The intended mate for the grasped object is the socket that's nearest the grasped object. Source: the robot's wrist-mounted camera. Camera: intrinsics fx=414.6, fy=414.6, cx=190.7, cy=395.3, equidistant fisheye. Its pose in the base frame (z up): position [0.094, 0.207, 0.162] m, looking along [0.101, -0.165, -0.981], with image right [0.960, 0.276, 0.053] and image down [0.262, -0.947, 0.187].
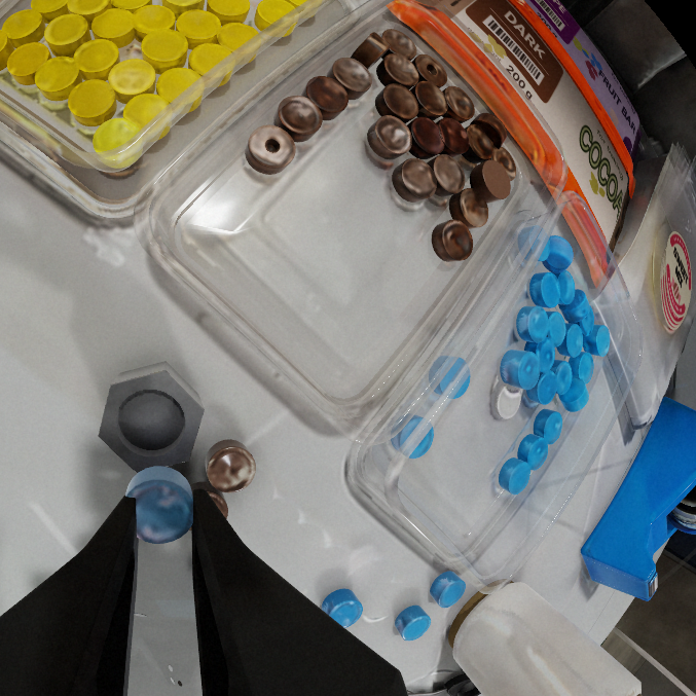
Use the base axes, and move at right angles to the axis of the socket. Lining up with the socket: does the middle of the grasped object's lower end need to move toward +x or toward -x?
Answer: -x
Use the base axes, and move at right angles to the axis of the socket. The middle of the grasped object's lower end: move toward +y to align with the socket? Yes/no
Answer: yes
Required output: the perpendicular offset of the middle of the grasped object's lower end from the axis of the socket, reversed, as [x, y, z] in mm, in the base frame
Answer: [-7.4, 14.6, 0.0]
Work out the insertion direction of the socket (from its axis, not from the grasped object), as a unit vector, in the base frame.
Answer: [0.00, 0.00, -1.00]
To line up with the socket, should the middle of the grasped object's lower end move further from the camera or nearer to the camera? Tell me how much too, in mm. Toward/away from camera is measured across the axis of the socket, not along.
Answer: nearer, 15.6 mm
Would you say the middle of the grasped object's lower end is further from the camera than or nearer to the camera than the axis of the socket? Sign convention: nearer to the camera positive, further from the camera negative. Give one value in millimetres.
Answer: -15.6
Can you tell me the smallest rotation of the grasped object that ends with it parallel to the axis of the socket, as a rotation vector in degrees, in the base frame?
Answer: [0, 0, 0]
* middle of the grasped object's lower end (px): (159, 495)
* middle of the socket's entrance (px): (150, 423)
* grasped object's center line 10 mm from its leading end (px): (158, 510)
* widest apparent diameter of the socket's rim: 70 px
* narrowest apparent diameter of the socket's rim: 67 px
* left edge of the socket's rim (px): (115, 420)
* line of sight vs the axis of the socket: 15°
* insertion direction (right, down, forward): [-0.05, -0.19, 0.98]
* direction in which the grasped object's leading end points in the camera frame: [-0.05, -0.19, 0.98]
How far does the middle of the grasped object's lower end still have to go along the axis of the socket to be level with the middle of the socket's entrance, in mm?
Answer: Hard to tell when looking along the axis: roughly 13 to 28 mm. A look from the side would help.
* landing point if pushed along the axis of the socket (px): (160, 469)
